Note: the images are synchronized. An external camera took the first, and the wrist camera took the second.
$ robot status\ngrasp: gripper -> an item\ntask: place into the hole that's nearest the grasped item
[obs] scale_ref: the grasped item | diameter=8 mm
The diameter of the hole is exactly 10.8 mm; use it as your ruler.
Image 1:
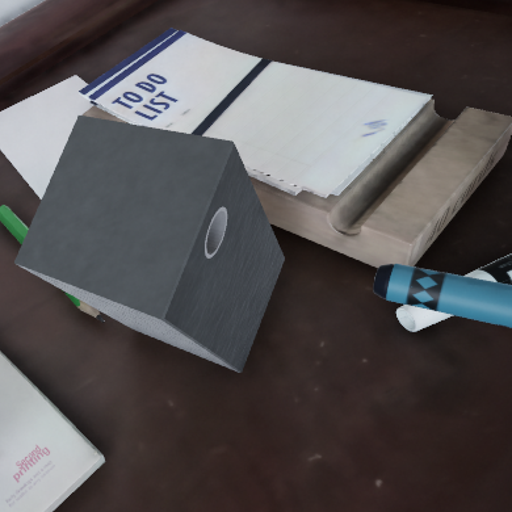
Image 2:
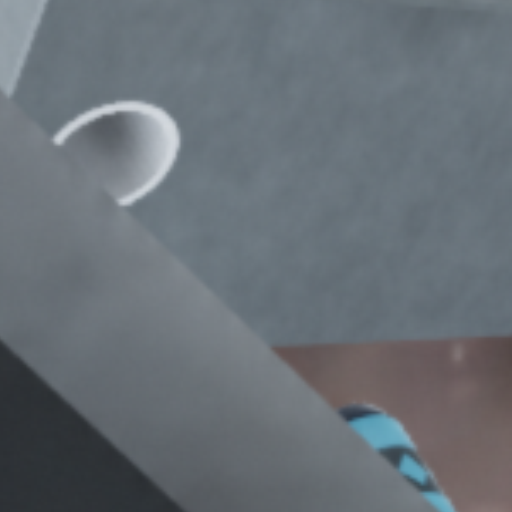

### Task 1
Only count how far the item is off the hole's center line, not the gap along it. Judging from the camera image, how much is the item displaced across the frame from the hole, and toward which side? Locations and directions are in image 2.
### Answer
5.7 mm toward the right
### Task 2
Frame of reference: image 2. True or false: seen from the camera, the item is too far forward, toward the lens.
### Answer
False
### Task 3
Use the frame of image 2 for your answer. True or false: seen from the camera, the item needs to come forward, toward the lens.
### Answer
True
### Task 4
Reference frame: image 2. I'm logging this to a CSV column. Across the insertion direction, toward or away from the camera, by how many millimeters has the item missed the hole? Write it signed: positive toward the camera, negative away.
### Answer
-3.6
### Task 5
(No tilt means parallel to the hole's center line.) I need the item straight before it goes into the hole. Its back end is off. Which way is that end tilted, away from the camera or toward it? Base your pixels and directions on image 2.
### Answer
Toward the camera.
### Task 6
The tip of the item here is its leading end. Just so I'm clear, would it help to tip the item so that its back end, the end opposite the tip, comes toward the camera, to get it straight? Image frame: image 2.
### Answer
No
